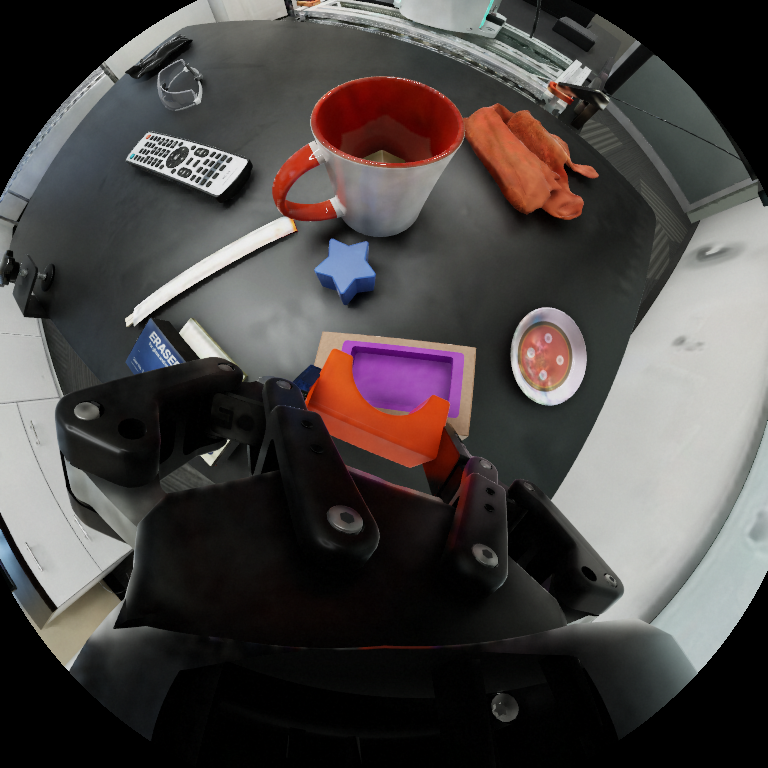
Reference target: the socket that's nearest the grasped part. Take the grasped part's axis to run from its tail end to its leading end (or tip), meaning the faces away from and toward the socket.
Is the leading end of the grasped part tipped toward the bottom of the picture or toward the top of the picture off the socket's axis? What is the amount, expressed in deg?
7.5° down

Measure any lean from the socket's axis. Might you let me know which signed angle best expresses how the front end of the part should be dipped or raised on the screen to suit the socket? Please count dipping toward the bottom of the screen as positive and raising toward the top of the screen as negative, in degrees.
-7.5°

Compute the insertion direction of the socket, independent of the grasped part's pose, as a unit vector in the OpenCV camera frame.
[0.12, 0.28, 0.95]

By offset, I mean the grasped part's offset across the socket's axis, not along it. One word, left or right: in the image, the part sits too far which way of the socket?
left

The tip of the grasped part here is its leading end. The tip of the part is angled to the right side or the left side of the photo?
It is angled to the left side.

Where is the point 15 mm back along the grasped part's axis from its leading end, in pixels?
[375, 412]

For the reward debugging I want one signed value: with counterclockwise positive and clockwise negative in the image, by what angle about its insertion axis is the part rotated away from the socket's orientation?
-9.8°

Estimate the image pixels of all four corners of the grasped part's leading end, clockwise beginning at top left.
[323, 373], [424, 419], [410, 469], [300, 422]

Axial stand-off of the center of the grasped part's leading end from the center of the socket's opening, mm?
26.1 mm

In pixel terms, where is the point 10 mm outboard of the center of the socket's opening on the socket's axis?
[396, 371]

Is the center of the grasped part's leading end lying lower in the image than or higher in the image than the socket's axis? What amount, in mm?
31.9 mm lower

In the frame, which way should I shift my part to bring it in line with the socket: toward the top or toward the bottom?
top

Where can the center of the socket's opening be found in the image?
[398, 376]

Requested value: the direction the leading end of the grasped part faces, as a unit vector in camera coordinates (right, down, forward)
[-0.32, 0.39, 0.86]

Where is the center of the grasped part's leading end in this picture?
[366, 421]

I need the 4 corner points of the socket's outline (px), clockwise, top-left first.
[352, 345], [453, 357], [447, 411], [341, 396]

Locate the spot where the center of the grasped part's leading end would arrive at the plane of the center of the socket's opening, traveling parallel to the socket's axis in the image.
[374, 428]
